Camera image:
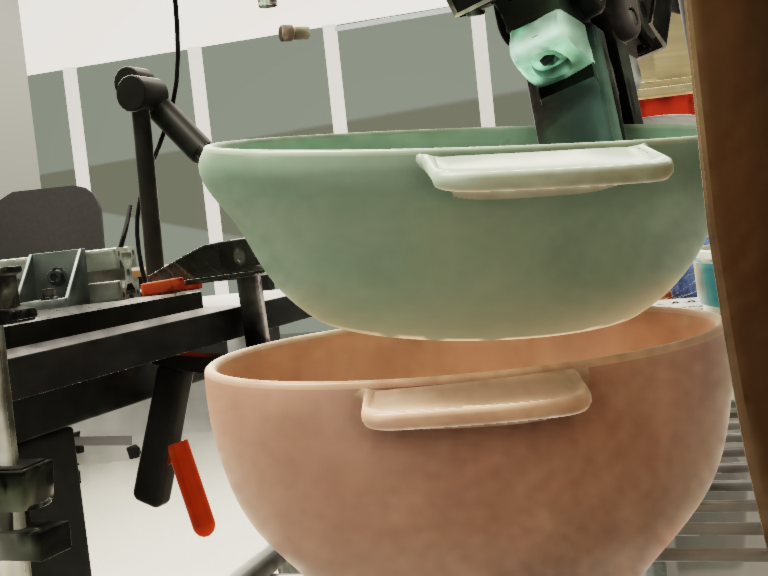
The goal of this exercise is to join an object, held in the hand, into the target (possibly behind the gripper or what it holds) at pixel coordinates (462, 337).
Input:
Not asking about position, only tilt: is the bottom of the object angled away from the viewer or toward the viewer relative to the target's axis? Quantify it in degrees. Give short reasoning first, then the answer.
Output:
If it were straight, the object would be seen about 85° from end-on
It's seen about 79° from end-on
Its tail end leans 85 - 79 = 6° toward the viewer, so its bottom points away from the viewer
Answer: away, 6 degrees
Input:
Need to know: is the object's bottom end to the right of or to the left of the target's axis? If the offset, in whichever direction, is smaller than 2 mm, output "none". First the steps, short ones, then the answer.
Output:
Bottom at (475, 303), target at (462, 337)
Gap along the axis ≈ 8.2 mm
Pushed straight in, it lands at (478, 338)
Its miss has a component of 16.1 px to the right
Scale that way ≈ 4.33 px/mm
Offset = 16.1 / 4.33 = 3.7 mm
Answer: right
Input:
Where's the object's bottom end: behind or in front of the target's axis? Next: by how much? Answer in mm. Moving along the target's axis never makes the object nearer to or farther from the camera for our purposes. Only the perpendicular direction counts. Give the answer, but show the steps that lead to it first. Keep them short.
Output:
Bottom at (475, 303), target at (462, 337)
Gap along the axis ≈ 8.2 mm
Pushed straight in, it lands at (478, 338)
Its miss has a component of 2.2 px toward the viewer
Scale that way ≈ 0.5 px/mm
Offset = 2.2 / 0.5 = 4.4 mm
Answer: in front, 4.4 mm
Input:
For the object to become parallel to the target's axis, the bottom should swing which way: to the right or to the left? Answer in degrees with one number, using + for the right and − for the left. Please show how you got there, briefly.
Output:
Bottom at (475, 303)
30 mm back along its center line: (472, 171)
If it were straight, that would be at (462, 172)
The difference has a component of 10.3 px to the right
At about 4.45 px/mm, that's 10.3 / 4.45 = 2.3 mm
Its tail end leans asin(2.3 / 30) = 4° that way, so its bottom points to the left
Answer: 4
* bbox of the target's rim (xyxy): [216, 306, 718, 382]
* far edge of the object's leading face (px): (472, 274)
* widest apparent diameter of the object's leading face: 351 px
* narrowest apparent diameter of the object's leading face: 69 px
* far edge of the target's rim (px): (461, 314)
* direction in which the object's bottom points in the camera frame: [0.03, 0.98, 0.18]
